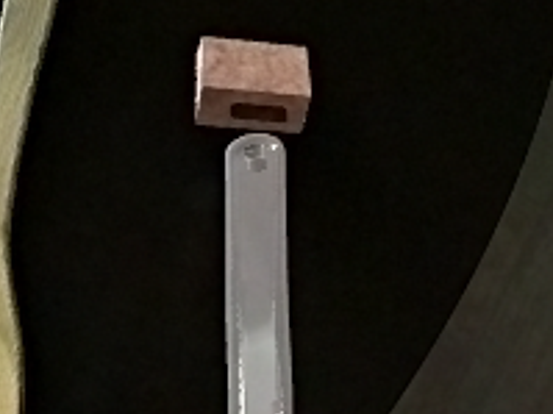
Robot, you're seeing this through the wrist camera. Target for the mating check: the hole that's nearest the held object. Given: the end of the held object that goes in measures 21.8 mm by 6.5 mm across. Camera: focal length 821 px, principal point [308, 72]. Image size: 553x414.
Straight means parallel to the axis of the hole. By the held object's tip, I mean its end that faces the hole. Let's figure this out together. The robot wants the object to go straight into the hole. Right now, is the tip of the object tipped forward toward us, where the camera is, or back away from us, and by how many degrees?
Back away from us, 7 degrees.

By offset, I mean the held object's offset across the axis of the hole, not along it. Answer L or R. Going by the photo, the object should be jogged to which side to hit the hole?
R

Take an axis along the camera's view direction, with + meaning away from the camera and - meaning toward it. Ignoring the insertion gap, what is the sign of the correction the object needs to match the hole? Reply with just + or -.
+

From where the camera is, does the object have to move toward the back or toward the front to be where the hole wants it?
back

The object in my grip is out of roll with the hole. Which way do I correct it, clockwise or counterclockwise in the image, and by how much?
Clockwise, by 16°.

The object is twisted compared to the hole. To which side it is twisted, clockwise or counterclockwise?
Counterclockwise

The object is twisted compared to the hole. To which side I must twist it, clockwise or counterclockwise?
Clockwise
